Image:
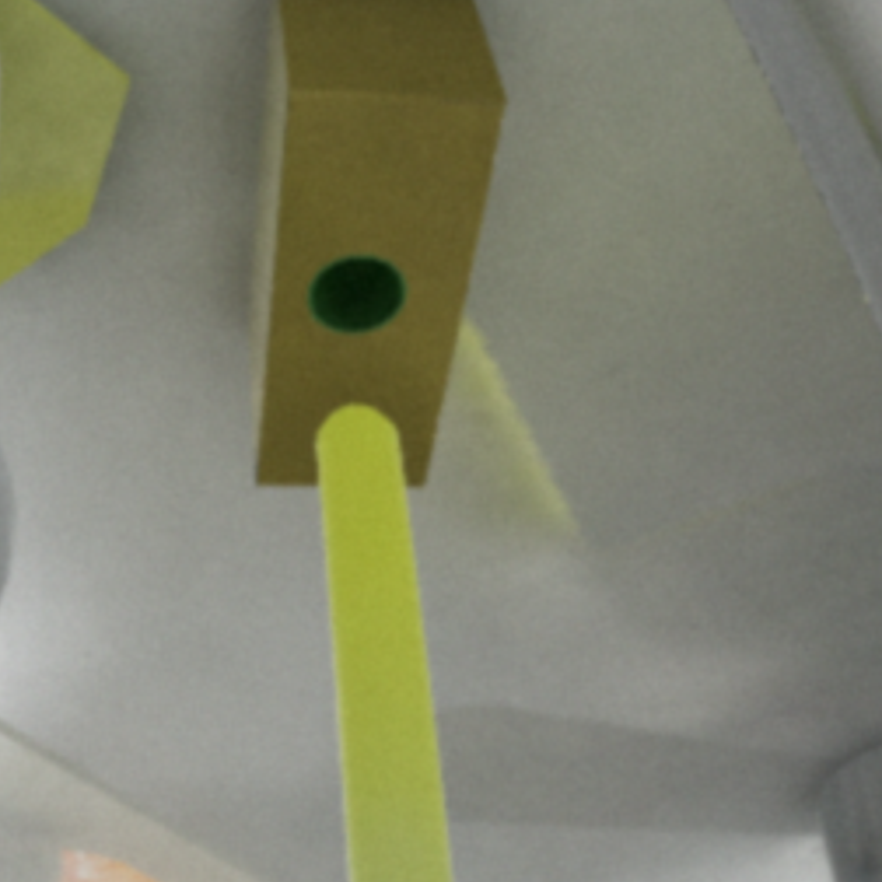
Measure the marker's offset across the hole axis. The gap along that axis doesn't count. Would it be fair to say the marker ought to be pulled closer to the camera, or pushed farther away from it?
pulled
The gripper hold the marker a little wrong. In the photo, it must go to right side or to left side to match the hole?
Right side
